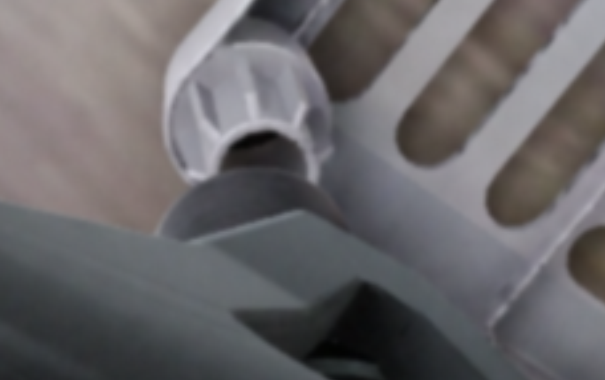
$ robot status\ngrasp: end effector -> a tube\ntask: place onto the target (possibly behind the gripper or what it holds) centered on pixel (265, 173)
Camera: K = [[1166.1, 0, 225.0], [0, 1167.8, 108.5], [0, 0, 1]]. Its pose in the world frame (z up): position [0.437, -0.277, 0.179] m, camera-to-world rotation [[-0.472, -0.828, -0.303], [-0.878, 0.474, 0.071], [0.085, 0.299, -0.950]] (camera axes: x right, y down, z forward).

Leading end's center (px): (249, 249)
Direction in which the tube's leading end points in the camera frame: [-0.11, -0.41, 0.91]
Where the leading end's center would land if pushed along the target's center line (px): (236, 200)
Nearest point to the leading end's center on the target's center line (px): (281, 220)

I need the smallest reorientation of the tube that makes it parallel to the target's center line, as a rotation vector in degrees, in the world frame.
[2, 7, 0]

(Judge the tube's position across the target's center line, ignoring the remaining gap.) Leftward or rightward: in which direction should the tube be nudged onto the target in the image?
Rightward

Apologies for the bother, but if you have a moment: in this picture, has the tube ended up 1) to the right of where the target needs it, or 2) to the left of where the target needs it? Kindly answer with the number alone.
2

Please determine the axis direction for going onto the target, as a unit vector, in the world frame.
[0.00, 0.00, -1.00]

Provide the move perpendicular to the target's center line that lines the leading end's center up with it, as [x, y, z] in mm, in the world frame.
[1.3, -4.9, 0.0]

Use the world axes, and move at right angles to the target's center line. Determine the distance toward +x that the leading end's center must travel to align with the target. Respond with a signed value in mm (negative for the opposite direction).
1.3

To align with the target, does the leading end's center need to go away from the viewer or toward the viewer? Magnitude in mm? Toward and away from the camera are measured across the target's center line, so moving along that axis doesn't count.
2.4 mm toward

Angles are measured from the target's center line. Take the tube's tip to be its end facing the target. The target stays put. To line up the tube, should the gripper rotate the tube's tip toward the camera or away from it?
Rotate the tip 7° away from the camera.
